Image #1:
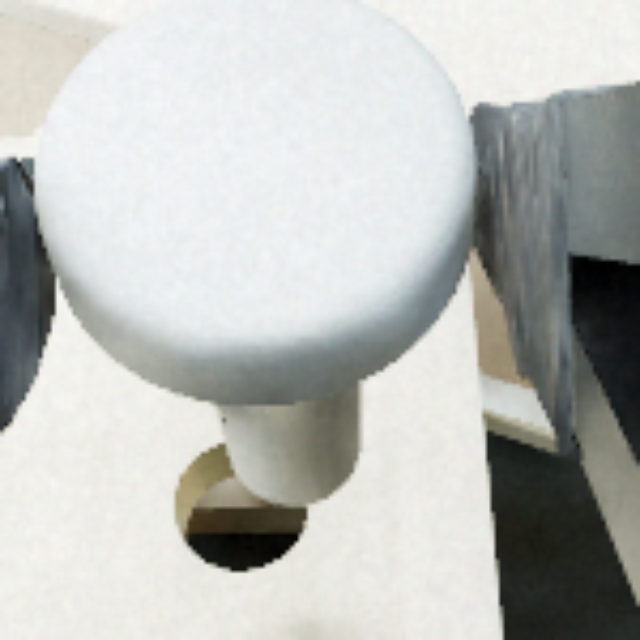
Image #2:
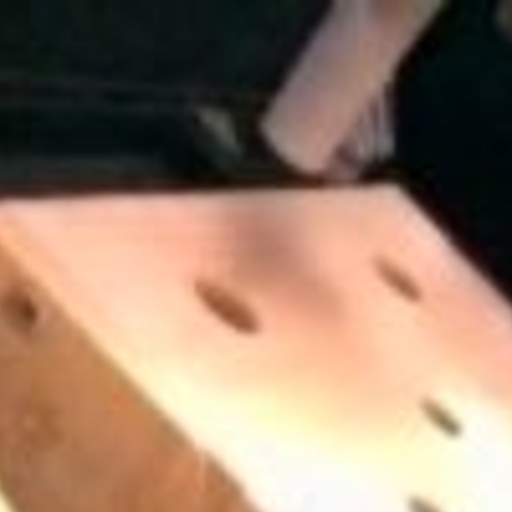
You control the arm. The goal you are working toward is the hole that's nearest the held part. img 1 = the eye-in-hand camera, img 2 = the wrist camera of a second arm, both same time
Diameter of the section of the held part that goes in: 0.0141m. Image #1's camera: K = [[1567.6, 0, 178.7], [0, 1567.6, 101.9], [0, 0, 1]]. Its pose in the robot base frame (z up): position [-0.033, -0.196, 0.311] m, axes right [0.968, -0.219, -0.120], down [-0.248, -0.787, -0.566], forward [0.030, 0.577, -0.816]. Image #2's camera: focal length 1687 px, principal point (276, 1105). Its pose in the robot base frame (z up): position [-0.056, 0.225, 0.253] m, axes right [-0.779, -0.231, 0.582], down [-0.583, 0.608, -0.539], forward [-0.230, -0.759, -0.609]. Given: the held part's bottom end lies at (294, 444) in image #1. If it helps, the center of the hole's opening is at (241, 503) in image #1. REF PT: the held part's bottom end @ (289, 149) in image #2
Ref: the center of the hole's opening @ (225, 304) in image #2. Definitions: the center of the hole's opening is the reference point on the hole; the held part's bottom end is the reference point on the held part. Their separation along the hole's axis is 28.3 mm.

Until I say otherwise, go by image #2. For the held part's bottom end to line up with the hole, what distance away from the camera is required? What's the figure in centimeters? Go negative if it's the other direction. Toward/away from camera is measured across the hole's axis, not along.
-0.66

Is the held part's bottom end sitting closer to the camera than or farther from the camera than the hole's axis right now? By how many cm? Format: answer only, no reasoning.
farther, 0.66 cm

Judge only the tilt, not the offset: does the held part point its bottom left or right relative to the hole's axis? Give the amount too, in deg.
0°
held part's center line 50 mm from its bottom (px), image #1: (255, 185)
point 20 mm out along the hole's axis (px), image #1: (225, 439)
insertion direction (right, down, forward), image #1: [0.12, 0.57, 0.82]
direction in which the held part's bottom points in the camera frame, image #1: [0.12, 0.58, 0.81]
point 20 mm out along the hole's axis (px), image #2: (284, 218)
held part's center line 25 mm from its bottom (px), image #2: (369, 28)
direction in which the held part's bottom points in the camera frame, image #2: [-0.58, 0.53, 0.62]
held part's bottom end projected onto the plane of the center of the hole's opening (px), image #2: (207, 273)
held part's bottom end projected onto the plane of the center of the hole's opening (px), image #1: (309, 537)

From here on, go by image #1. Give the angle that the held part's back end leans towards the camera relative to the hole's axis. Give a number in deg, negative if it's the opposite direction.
-1
